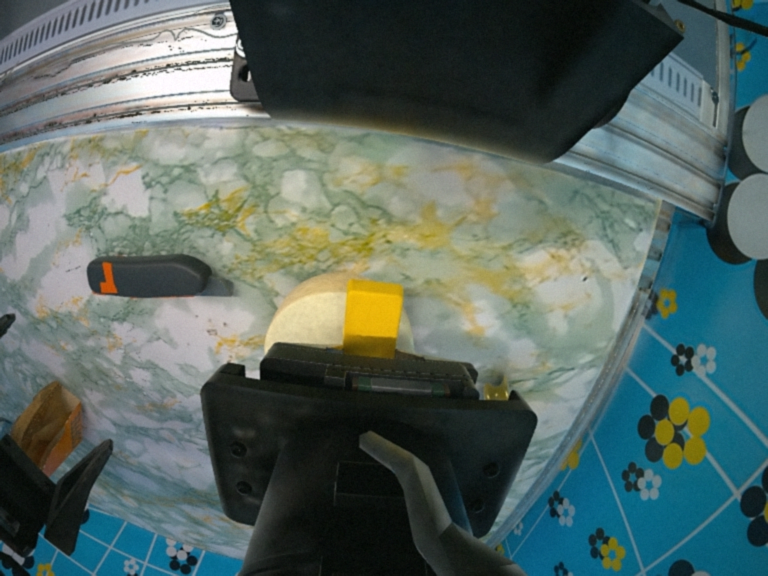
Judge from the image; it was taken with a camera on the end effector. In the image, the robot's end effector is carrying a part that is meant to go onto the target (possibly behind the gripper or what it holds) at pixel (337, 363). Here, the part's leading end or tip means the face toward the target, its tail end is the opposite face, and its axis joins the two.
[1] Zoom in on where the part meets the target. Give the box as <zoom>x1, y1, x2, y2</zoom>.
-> <zoom>140, 120, 560, 540</zoom>
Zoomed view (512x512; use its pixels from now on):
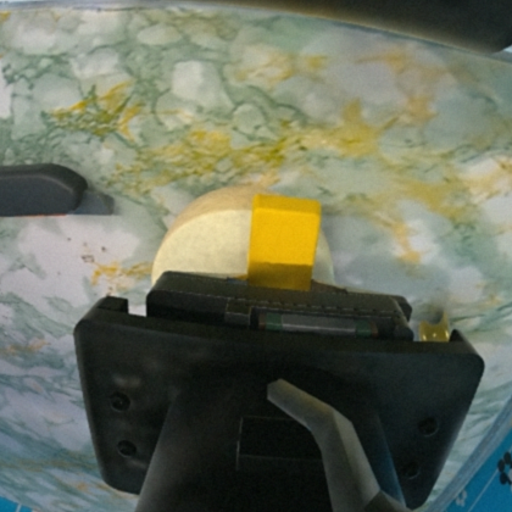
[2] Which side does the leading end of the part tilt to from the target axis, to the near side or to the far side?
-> far side
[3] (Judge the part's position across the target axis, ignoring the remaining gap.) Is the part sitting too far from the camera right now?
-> No
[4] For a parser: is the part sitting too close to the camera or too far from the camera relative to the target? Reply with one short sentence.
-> It is too close to the camera.
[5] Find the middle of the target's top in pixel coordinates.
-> [241, 296]
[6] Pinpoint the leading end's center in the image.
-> [276, 286]
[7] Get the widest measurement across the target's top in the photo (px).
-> 184
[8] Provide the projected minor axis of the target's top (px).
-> 148
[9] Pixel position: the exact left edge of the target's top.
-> [150, 284]
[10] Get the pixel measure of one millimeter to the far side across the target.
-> 1.5
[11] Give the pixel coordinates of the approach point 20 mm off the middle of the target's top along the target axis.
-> [237, 319]
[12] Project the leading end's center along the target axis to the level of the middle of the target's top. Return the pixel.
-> [277, 270]
